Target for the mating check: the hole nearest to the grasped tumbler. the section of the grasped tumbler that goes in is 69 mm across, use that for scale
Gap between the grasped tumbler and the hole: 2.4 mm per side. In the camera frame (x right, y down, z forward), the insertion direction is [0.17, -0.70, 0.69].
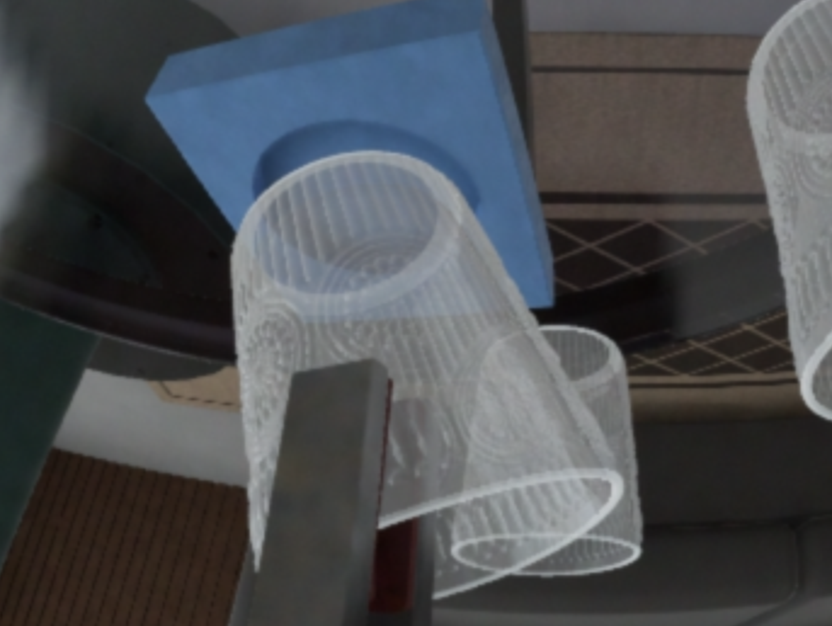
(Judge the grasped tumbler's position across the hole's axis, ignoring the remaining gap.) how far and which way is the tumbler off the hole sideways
3.3 mm left

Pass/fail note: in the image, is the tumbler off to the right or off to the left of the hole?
Off to the left

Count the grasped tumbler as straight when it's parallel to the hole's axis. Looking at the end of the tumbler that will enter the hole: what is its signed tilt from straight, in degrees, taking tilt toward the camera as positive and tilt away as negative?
-8°

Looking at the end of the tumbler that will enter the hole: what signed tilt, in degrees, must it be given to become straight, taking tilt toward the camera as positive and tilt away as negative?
8°

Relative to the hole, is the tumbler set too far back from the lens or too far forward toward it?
Too far forward toward the lens, 10.9 mm.
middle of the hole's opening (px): (364, 206)
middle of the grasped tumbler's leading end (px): (347, 234)
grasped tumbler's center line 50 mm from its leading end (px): (393, 380)
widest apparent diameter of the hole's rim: 232 px
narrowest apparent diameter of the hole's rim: 150 px
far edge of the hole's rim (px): (350, 270)
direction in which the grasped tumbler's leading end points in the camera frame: [-0.22, -0.63, 0.74]
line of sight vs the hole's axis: 50°
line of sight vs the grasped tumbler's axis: 48°
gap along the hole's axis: 20.5 mm
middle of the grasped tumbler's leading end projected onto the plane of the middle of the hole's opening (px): (359, 181)
